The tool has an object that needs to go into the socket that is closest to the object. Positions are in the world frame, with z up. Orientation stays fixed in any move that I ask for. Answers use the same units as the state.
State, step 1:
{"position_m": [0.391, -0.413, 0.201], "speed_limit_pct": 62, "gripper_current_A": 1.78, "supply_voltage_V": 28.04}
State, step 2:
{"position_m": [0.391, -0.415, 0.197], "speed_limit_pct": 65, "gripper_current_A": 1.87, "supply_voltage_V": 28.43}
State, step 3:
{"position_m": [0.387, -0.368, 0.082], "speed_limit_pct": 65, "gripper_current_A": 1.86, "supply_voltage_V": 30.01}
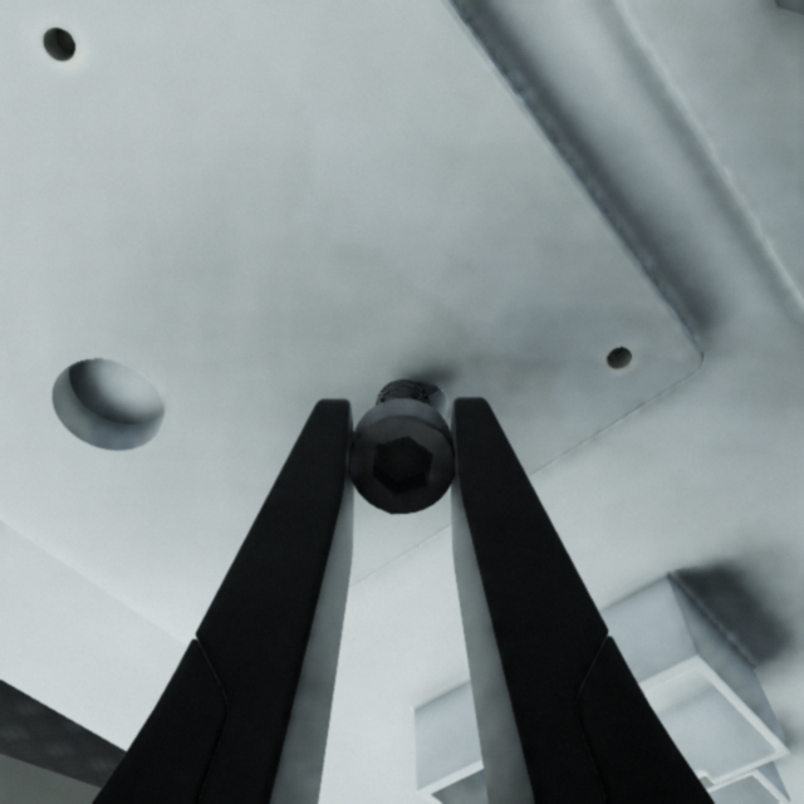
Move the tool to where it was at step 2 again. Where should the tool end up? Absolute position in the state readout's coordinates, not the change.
[0.391, -0.415, 0.197]
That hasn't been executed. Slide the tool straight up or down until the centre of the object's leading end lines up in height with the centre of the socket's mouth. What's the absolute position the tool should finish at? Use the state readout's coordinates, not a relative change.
[0.387, -0.368, 0.079]
